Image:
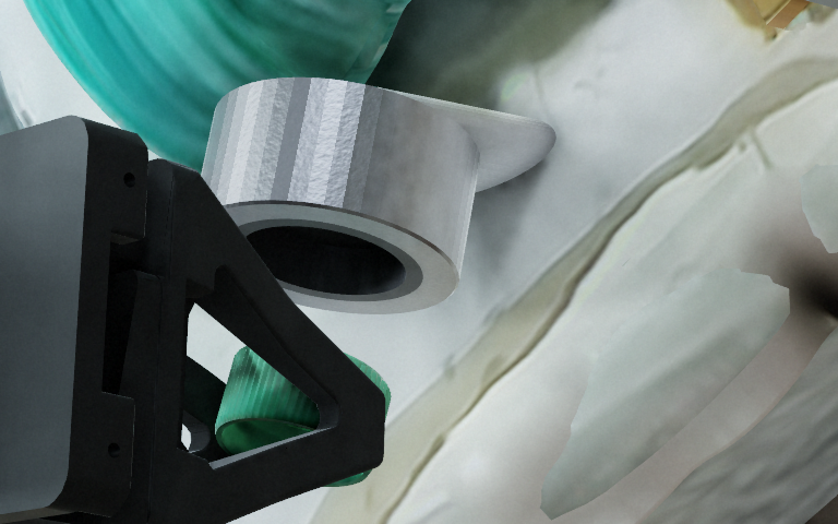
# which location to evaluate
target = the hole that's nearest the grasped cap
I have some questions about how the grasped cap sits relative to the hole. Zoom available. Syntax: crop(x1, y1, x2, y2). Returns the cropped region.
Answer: crop(140, 140, 510, 510)
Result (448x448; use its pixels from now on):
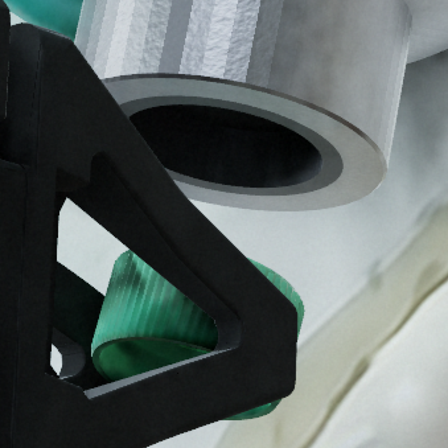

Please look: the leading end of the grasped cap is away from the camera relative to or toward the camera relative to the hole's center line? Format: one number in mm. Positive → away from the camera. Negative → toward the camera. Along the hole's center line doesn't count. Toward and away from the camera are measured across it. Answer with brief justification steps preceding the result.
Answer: Leading end at (210, 283), hole at (222, 147)
Gap along the axis ≈ 22.9 mm
Pushed straight in, it lands at (235, 153)
Its miss has a component of 4.0 px away from the camera
Scale that way ≈ 2.27 px/mm
Offset = 4.0 / 2.27 = 1.8 mm
Answer: 1.8

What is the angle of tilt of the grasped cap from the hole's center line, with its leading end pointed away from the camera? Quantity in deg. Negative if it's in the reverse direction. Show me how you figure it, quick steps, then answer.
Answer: If it were straight, the grasped cap would be seen about 70° from end-on
It's seen about 67° from end-on
Its rear end leans 70 - 67 = 3° toward the camera, so its leading end points away from the camera
Answer: 3

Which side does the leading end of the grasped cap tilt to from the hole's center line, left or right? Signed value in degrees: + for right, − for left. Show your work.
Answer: Leading end at (210, 283)
10 mm back along its center line: (195, 339)
If it were straight, that would be at (199, 341)
The difference has a component of 4.0 px left
At about 6.27 px/mm, that's 4.0 / 6.27 = 0.6 mm
Its rear end leans asin(0.6 / 10) = 3° that way, so its leading end points right
Answer: 3
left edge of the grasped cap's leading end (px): (115, 259)
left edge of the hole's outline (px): (122, 127)
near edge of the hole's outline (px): (229, 109)
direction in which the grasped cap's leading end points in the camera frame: [0.22, -0.88, 0.43]
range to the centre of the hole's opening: 60.2 cm
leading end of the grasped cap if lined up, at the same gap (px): (197, 277)
